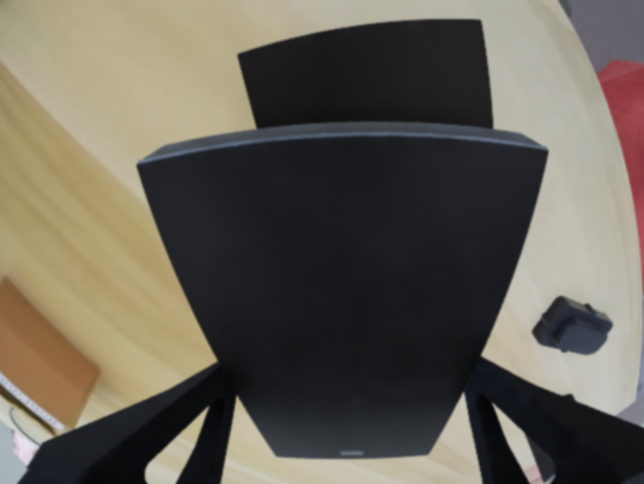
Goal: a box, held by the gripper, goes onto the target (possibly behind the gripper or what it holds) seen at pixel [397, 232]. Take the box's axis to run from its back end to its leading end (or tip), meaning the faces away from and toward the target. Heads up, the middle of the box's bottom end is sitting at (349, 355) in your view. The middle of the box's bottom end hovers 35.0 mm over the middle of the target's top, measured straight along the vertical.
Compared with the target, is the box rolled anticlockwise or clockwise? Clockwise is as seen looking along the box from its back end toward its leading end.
Clockwise

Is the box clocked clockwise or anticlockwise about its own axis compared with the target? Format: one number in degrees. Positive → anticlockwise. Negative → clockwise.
-9

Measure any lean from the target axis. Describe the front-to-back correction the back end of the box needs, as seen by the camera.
Leaning toward the camera

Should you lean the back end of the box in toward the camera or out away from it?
toward

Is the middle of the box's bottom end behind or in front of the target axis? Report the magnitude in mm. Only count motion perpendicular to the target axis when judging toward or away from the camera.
Behind, 27.9 mm

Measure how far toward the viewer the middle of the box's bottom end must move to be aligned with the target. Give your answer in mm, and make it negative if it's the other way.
27.9

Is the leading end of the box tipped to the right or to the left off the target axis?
Right
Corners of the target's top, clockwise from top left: (235, 53), (482, 18), (483, 348), (333, 377)
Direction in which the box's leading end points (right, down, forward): [0.01, -0.66, 0.76]
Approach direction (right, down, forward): [-0.04, -0.57, 0.82]
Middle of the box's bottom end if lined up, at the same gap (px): (418, 280)
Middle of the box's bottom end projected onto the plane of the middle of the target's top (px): (344, 299)
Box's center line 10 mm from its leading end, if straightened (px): (350, 376)
